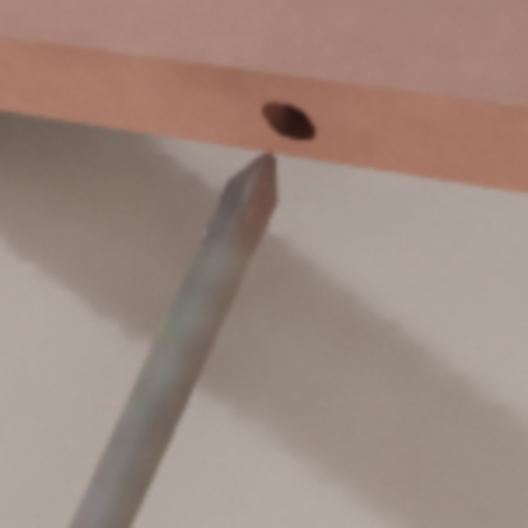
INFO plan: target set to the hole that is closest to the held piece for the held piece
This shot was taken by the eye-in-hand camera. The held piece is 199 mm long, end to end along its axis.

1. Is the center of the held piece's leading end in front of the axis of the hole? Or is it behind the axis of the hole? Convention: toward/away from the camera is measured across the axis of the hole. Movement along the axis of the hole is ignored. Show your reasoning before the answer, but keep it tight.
Leading end at (269, 156), hole at (288, 121)
Gap along the axis ≈ 5.5 mm
Pushed straight in, it lands at (292, 112)
Its miss has a component of 9.7 px toward the viewer
Scale that way ≈ 4.8 px/mm
Offset = 9.7 / 4.8 = 2.0 mm
So: in front
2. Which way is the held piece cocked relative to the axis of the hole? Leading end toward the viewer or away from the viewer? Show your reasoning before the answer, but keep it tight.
If it were straight, the held piece would be seen about 63° from end-on
It's seen about 48° from end-on
Its rear end leans 63 - 48 = 15° toward the viewer, so its leading end points away from the viewer
So: away
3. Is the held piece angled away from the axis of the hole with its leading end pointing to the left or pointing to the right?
left
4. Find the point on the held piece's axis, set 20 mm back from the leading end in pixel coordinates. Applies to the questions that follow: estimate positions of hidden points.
(203, 299)
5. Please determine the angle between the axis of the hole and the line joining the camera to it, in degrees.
62
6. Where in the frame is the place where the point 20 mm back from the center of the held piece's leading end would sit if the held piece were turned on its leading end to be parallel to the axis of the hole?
(183, 318)
